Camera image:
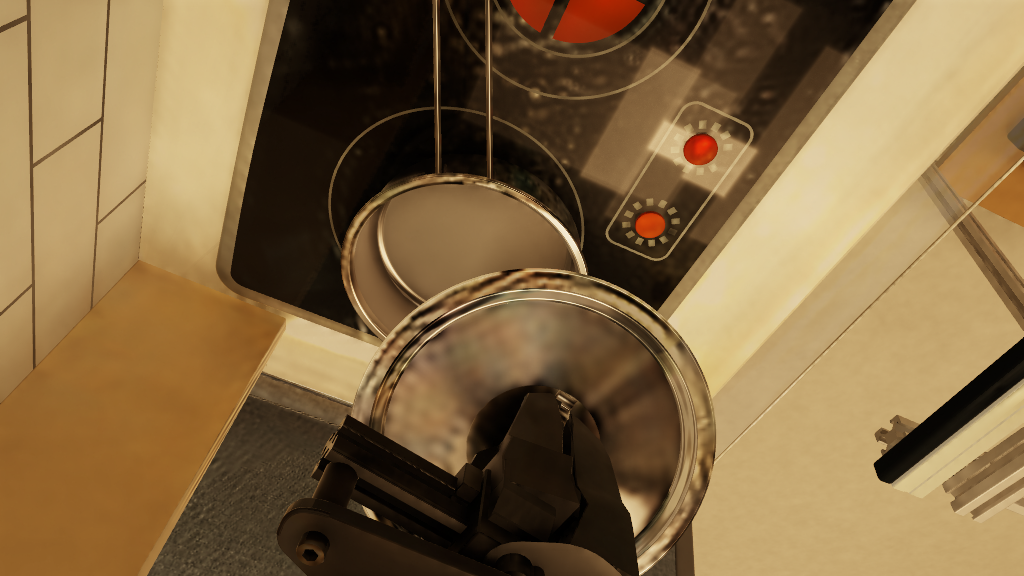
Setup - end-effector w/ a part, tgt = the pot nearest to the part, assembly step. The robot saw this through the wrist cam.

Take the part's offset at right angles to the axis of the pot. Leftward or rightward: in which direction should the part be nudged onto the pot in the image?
Leftward
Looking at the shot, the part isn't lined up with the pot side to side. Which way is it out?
Right
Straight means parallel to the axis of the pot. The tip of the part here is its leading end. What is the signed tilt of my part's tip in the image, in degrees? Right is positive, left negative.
-3°
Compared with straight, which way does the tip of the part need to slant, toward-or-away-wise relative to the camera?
Toward the camera
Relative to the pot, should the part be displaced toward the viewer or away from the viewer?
Away from the viewer
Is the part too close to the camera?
Yes.
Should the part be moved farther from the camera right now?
Yes
